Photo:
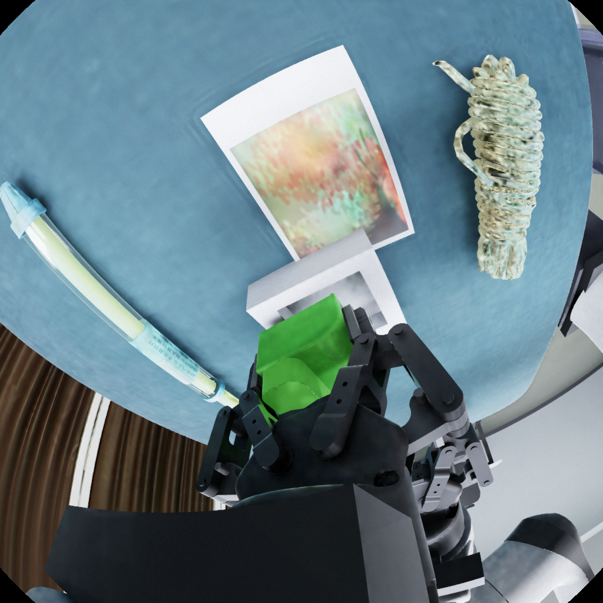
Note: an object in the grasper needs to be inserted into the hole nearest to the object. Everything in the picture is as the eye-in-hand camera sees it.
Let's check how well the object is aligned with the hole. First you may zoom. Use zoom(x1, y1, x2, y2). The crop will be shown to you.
zoom(210, 190, 470, 450)
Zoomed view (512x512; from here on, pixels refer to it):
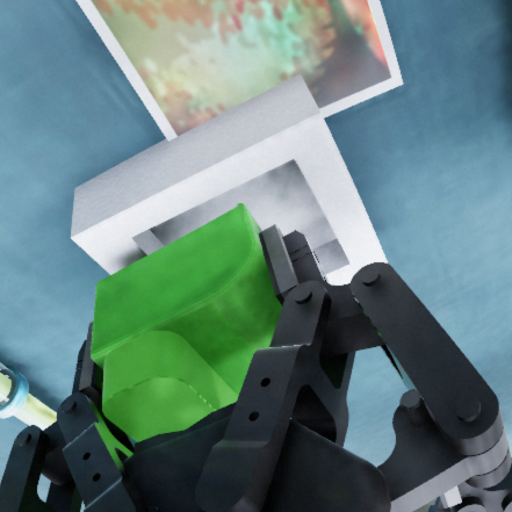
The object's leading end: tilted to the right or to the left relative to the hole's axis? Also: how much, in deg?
left, 1°
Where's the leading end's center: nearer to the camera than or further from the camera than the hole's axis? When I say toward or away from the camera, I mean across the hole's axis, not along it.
further
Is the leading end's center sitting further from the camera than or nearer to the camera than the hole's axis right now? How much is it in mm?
further, 7.3 mm
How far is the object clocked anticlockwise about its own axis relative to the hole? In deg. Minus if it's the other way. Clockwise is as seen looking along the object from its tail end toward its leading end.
1
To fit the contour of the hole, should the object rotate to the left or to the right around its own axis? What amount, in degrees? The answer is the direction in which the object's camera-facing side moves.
right, 1°
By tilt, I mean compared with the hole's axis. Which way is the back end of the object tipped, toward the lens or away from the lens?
Toward the lens
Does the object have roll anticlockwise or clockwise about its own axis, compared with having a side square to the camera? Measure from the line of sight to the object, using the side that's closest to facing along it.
anticlockwise
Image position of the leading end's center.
(209, 299)
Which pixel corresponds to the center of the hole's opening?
(248, 252)
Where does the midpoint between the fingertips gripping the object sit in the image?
(193, 295)
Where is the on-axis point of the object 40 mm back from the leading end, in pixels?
(222, 378)
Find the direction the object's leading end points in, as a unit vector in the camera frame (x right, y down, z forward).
[-0.06, -0.53, 0.84]
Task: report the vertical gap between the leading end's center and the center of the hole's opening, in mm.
13.5 mm
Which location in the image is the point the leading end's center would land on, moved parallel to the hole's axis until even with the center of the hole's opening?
(205, 272)
